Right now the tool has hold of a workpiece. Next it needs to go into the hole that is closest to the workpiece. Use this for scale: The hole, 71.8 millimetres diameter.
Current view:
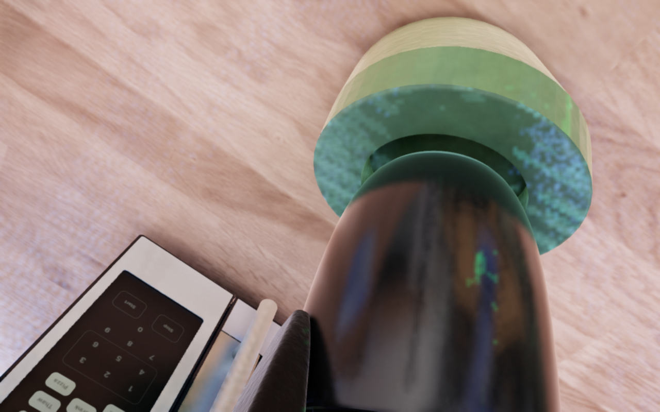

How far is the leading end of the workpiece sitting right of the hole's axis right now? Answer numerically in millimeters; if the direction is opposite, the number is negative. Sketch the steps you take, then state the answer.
Leading end at x=437, y=198, hole at x=440, y=194
Gap along the axis ≈ 6.8 mm
Pushed straight in, it lands at x=440, y=186
Its miss has a component of 1.8 px left
Scale that way ≈ 2.35 px/mm
Offset = 1.8 / 2.35 = 0.8 mm
Answer: -0.8
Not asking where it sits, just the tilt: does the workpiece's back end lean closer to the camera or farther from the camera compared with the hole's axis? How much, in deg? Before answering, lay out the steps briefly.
Leading end at x=437, y=198
50 mm back along its center line: x=425, y=304
If it were straight, that would be at x=414, y=302
The difference has a component of 0.3 px closer to the camera
At about 1.27 px/mm, that's 0.3 / 1.27 = 0.2 mm
Its back end leans asin(0.2 / 50) = 0° that way
Answer: 0 deg
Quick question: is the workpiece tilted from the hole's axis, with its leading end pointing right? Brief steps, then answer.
Leading end at x=437, y=198
50 mm back along its center line: x=425, y=304
If it were straight, that would be at x=414, y=302
The difference has a component of 10.5 px right
At about 2.84 px/mm, that's 10.5 / 2.84 = 3.7 mm
Its back end leans asin(3.7 / 50) = 4° that way, so its leading end points left
Answer: No
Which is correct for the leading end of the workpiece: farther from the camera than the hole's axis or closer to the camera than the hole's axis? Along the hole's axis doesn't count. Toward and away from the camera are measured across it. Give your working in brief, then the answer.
Leading end at x=437, y=198, hole at x=440, y=194
Gap along the axis ≈ 6.8 mm
Pushed straight in, it lands at x=440, y=186
Its miss has a component of 8.6 px closer to the camera
Scale that way ≈ 1.49 px/mm
Offset = 8.6 / 1.49 = 5.8 mm
Answer: Closer
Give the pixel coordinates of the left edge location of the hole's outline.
x=360, y=179
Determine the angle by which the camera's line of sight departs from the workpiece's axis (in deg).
51 deg
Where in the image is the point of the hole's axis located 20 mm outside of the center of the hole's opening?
x=432, y=231
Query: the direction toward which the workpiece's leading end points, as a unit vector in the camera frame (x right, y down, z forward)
[0.22, -0.78, 0.59]
